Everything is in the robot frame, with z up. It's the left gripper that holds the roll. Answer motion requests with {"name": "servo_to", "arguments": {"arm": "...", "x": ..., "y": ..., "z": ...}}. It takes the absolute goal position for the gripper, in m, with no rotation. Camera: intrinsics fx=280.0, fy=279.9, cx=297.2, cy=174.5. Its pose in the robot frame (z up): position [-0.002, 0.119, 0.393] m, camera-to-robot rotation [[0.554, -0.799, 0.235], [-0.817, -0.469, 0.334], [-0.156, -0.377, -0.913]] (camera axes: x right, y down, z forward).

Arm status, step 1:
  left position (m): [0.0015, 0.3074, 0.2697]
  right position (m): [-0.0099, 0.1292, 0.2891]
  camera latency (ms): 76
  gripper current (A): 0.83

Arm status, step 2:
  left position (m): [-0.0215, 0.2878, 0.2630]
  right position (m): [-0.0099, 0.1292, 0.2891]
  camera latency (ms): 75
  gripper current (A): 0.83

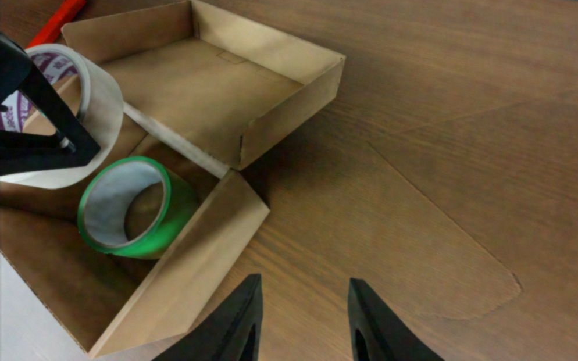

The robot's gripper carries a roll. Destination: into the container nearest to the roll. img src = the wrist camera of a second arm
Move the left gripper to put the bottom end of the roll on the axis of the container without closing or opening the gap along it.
{"name": "servo_to", "arguments": {"arm": "left", "x": -0.0495, "y": 0.2711, "z": 0.2630}}
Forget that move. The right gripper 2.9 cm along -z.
{"name": "servo_to", "arguments": {"arm": "right", "x": -0.0099, "y": 0.1292, "z": 0.2601}}
